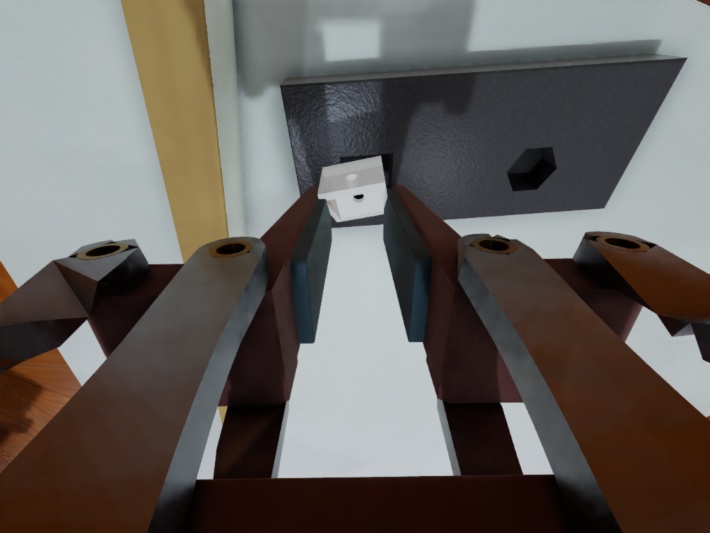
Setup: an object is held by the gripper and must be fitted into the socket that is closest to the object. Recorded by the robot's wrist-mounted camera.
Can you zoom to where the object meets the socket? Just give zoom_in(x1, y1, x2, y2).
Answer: zoom_in(280, 130, 420, 270)
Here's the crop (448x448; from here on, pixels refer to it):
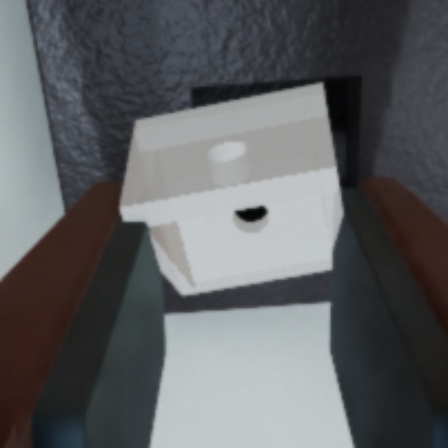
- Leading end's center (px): (247, 191)
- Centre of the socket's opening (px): (277, 166)
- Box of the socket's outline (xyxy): [189, 75, 361, 247]
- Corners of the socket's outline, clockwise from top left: (189, 87), (361, 75), (356, 236), (203, 247)
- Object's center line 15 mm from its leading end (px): (248, 260)
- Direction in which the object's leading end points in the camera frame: [0.00, -0.67, 0.74]
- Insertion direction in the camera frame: [-0.06, -0.65, 0.76]
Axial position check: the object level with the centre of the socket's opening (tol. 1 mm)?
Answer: No
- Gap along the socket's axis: 16.6 mm
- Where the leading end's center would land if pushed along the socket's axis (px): (239, 134)
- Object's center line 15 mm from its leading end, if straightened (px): (256, 255)
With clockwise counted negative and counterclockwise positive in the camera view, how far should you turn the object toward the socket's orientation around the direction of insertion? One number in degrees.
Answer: -9°
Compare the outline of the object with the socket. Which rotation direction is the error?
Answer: Counterclockwise
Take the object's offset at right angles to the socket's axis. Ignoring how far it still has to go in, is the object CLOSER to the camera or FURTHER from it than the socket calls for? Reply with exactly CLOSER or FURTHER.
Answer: CLOSER
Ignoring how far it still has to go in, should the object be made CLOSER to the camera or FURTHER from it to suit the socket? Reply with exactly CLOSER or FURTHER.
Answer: FURTHER
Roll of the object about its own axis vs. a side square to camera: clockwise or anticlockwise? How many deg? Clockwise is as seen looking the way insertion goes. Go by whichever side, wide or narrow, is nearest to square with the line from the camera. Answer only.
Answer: Anticlockwise, 11°
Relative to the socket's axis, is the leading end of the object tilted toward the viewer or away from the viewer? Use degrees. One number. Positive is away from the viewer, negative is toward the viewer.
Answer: -2
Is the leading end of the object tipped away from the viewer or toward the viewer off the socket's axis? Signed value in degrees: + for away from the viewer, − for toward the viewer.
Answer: -2
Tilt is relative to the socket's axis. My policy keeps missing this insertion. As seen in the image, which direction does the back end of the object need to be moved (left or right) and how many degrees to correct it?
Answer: Right, 3 degrees
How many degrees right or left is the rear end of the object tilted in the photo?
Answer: 3° left.
